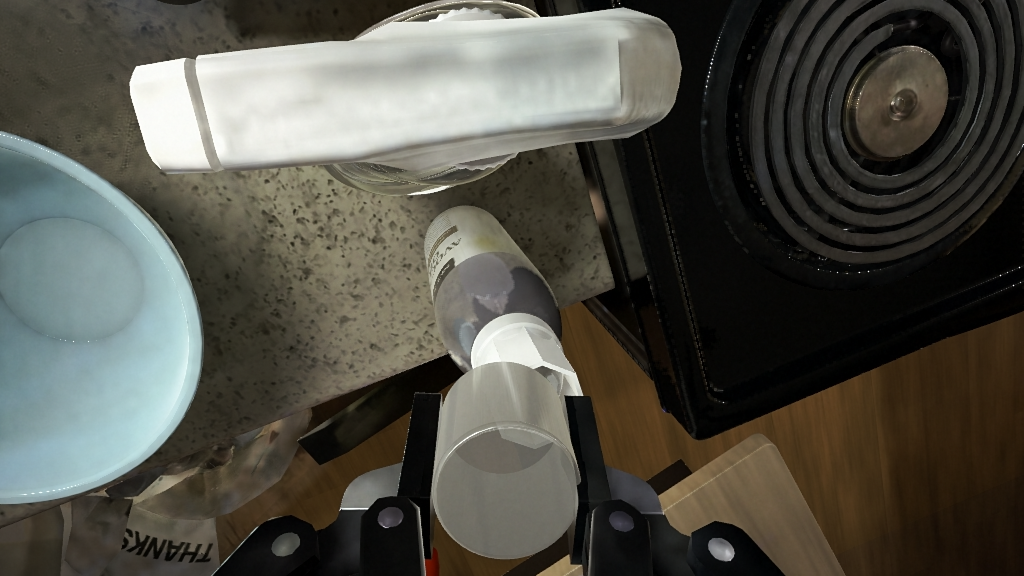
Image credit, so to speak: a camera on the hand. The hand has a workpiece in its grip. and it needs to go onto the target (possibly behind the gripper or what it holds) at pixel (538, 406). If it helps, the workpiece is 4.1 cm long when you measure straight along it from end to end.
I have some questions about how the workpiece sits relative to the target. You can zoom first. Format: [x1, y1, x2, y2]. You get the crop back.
[350, 240, 680, 570]
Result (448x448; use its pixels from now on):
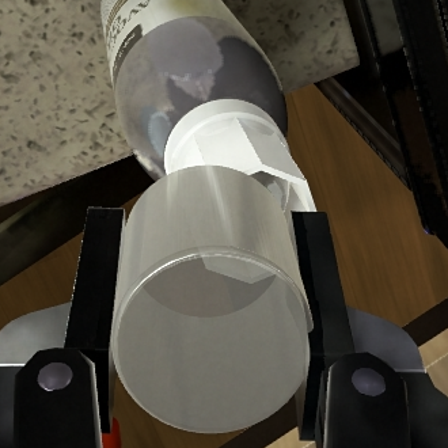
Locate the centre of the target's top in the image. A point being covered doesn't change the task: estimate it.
[256, 225]
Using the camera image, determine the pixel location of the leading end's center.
[206, 244]
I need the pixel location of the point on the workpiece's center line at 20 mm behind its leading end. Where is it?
[209, 287]
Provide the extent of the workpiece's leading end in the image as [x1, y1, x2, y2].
[123, 164, 289, 321]
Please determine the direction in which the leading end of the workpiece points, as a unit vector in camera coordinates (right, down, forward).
[-0.04, -0.18, 0.98]
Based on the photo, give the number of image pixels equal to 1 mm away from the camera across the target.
3.8
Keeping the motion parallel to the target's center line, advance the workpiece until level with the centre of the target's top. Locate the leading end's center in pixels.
[202, 231]
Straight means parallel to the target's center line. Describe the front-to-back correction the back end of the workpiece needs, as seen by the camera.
Leaning away from the camera
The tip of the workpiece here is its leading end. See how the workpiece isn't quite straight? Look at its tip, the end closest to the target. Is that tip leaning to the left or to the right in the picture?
Right
